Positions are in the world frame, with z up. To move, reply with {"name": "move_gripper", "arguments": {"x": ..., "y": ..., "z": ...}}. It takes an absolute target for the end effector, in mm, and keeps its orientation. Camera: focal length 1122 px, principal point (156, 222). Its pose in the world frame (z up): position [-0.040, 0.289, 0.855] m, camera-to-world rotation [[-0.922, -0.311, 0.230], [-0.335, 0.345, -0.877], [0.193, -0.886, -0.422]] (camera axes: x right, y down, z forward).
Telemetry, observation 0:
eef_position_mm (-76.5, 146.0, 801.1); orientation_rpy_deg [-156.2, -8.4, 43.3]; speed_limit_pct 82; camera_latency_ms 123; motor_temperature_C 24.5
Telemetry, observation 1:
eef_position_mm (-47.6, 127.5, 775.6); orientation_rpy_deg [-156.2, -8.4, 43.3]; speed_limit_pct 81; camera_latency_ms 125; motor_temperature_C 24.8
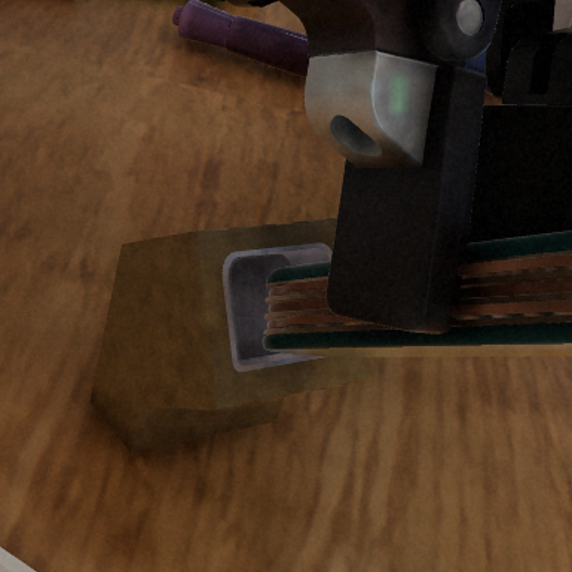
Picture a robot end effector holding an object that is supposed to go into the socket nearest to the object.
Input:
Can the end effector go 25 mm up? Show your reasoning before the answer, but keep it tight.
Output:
Now at (-47.6, 127.5, 775.6)
Move by (0.0, 0.0, 25.0)
x: -47.6 + 0.0 = -47.6
y: 127.5 + 0.0 = 127.5
z: 775.6 + 25.0 = 800.6
Final answer: {"name": "move_gripper", "arguments": {"x": -47.6, "y": 127.5, "z": 800.6}}
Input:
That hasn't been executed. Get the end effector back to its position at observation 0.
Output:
{"name": "move_gripper", "arguments": {"x": -76.5, "y": 146.0, "z": 801.1}}
